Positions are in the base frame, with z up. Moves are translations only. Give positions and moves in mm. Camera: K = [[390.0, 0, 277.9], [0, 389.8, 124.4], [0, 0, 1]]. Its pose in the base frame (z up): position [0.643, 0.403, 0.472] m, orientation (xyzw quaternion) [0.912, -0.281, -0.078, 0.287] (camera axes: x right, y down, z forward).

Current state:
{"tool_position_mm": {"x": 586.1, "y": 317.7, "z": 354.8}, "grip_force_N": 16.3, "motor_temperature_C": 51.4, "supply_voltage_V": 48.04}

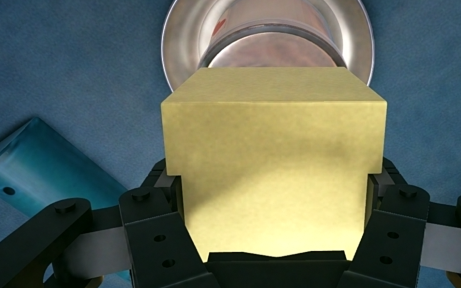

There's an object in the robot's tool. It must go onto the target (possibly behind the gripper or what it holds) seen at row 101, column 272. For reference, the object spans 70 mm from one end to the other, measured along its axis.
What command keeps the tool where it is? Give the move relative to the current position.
{"x": 0.0, "y": 0.0, "z": 0.0}
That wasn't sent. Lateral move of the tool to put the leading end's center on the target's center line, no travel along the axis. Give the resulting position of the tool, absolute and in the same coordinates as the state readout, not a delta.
{"x": 592.1, "y": 326.6, "z": 354.8}
